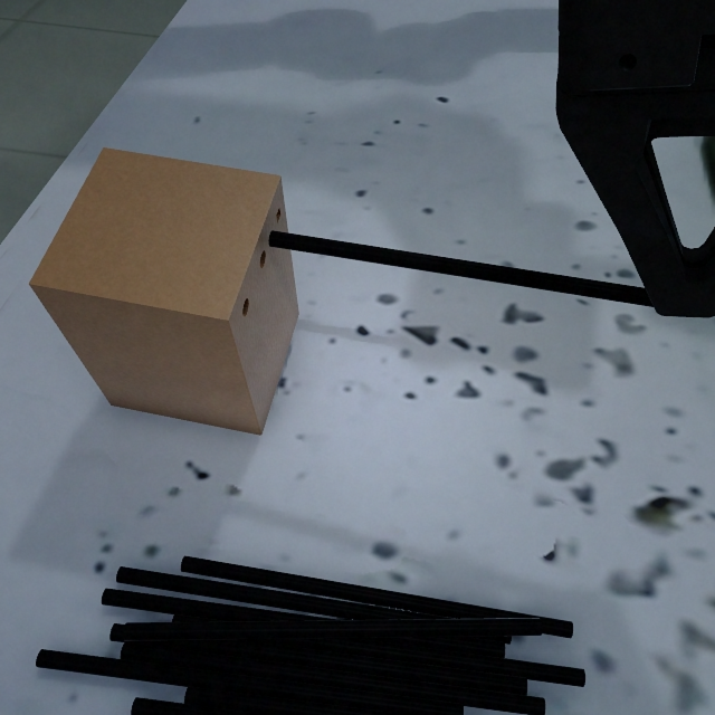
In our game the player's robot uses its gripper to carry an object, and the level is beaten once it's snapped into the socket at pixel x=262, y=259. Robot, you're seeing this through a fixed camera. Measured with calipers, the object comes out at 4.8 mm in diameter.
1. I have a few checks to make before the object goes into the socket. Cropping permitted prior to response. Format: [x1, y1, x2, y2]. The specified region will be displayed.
[230, 150, 380, 300]
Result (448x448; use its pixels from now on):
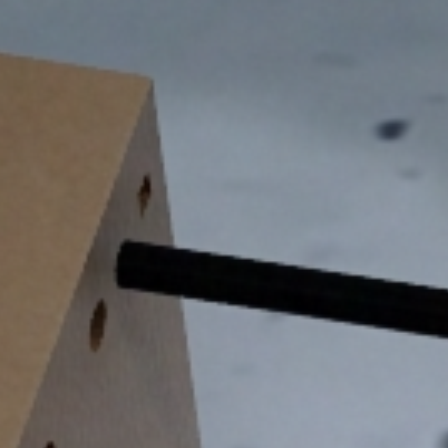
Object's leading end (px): (123, 264)
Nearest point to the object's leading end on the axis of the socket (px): (118, 329)
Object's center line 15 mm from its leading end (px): (269, 286)
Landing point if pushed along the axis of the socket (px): (102, 260)
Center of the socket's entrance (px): (97, 326)
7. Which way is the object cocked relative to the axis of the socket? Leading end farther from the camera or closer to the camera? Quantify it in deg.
3° farther
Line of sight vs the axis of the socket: 75°
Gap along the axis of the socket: 2 mm
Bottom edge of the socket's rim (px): (93, 353)
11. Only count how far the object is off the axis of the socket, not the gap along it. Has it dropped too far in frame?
No
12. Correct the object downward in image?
Yes
